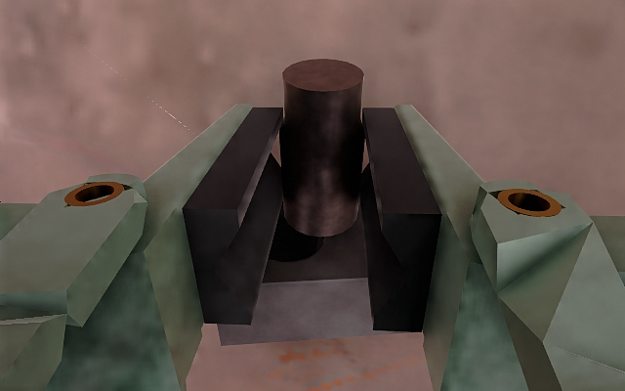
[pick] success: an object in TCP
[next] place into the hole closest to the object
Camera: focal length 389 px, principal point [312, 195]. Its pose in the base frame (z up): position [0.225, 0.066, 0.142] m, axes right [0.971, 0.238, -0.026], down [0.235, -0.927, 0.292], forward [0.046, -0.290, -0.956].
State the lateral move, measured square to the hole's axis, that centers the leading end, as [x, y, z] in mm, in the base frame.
[-8.9, -1.3, -0.2]
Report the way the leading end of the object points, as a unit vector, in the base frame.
[0.21, -0.90, -0.39]
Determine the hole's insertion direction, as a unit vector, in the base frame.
[0.14, -0.89, -0.43]
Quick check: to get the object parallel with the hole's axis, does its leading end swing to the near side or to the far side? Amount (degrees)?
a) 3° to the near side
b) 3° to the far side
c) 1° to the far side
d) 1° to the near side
b
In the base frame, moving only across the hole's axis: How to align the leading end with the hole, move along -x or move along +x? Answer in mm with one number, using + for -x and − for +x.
+9
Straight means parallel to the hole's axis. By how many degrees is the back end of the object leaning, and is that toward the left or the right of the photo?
4°, toward the left.
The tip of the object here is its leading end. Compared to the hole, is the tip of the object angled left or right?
Right.
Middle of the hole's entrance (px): [286, 229]
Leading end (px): [320, 210]
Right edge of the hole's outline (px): [327, 232]
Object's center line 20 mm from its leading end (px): [321, 147]
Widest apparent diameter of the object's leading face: 74 px
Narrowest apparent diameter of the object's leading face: 50 px
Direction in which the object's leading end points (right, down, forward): [0.00, 0.77, 0.64]
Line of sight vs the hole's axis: 42°
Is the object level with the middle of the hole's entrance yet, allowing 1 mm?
No
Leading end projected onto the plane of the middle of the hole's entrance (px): [318, 232]
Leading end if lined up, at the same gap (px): [287, 206]
